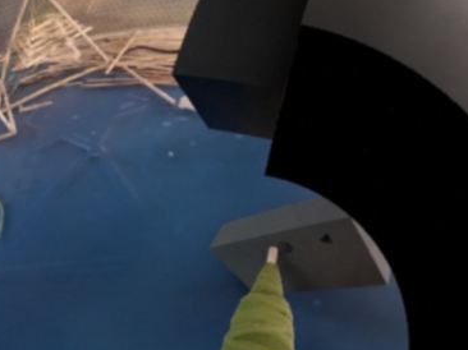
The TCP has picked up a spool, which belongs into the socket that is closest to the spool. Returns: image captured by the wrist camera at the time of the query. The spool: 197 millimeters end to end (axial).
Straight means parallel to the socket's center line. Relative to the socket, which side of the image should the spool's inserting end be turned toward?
Right
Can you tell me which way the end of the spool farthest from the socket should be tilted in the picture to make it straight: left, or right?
Left
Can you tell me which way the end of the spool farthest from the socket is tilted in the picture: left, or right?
Right
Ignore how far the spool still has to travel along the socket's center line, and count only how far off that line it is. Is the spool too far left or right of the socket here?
left
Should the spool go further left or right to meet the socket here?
right
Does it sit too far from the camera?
Yes.
